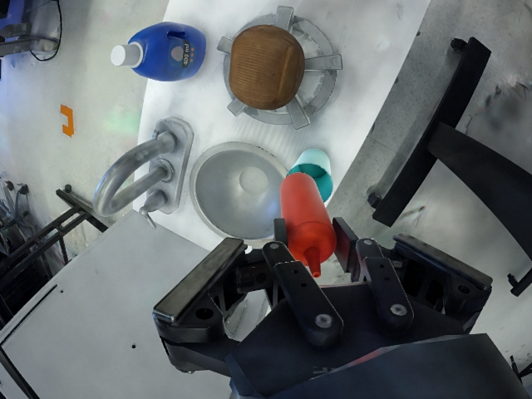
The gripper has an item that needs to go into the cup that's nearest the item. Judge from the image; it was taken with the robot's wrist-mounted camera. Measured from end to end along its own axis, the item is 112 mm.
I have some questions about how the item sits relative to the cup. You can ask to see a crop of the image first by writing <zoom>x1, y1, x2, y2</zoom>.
<zoom>220, 110, 390, 280</zoom>
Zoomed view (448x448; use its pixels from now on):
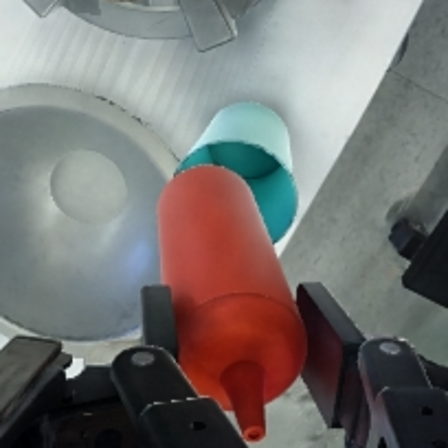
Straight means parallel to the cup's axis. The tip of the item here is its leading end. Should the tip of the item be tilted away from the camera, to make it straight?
No
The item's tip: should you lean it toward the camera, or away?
toward
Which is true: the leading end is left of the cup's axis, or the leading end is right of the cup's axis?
left
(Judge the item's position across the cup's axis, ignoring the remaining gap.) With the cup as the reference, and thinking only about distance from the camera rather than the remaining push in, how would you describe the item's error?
Closer to the camera than the target
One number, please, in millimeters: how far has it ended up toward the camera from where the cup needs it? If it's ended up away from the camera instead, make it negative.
+2.6 mm
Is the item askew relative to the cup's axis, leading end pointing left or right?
left
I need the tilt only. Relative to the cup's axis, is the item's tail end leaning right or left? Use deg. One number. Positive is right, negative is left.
13.1
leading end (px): (205, 208)
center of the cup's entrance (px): (233, 200)
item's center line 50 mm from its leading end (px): (222, 282)
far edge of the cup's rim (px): (217, 251)
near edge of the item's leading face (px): (217, 164)
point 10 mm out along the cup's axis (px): (230, 211)
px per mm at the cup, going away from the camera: 2.4
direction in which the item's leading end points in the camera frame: [0.02, -0.46, 0.89]
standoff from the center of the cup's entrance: 0.0185 m
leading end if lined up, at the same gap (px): (227, 221)
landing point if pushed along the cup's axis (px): (212, 187)
